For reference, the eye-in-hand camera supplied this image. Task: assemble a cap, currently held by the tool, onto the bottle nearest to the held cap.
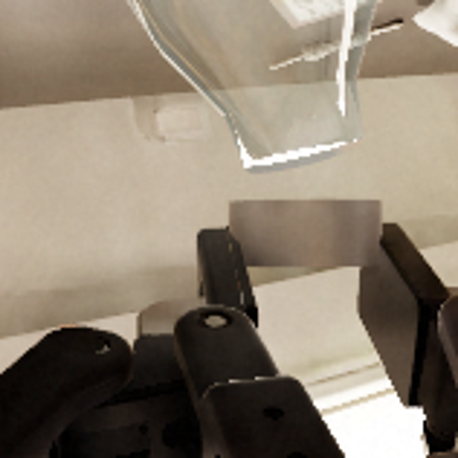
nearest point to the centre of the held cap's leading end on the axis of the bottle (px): [317, 202]
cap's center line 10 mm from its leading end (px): [305, 253]
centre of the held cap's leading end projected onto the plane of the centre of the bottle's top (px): [292, 152]
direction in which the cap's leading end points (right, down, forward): [0.00, -1.00, 0.04]
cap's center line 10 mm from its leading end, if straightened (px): [317, 252]
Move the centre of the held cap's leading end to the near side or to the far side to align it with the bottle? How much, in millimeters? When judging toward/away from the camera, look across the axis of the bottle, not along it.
Can't tell exactly from this view: probably between 4.0 mm to the near side and 10.0 mm to the far side. A closer look or another angle would help.
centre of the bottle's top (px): [305, 155]
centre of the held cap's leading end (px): [304, 201]
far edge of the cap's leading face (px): [307, 203]
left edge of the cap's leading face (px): [228, 202]
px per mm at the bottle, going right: 4.9
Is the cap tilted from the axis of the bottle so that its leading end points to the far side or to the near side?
near side
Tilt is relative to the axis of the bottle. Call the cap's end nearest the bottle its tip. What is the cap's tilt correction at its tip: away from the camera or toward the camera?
The tip needs 5° away from the camera.
